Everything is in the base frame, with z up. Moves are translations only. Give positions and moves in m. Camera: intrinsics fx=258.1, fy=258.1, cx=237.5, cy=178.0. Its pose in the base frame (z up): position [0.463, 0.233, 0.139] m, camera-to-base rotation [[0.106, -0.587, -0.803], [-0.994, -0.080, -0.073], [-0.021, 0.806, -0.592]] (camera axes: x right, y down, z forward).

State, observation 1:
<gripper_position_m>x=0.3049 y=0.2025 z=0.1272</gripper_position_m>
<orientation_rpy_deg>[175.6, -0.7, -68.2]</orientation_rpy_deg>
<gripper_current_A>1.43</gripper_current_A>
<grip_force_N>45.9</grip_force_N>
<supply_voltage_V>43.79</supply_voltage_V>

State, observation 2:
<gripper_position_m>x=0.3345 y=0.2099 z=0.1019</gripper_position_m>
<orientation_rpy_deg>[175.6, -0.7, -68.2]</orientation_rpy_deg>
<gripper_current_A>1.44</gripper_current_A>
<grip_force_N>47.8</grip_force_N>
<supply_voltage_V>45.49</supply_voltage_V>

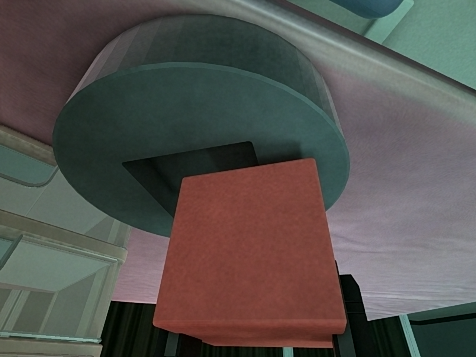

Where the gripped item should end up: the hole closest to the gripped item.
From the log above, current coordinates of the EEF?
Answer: x=0.3345 y=0.2099 z=0.1019
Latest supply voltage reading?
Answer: 45.49 V
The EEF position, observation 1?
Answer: x=0.3049 y=0.2025 z=0.1272
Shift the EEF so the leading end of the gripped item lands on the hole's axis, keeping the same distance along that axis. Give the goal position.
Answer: x=0.3283 y=0.2421 z=0.1019
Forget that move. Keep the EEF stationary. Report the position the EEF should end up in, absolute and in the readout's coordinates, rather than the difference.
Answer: x=0.3345 y=0.2099 z=0.1019
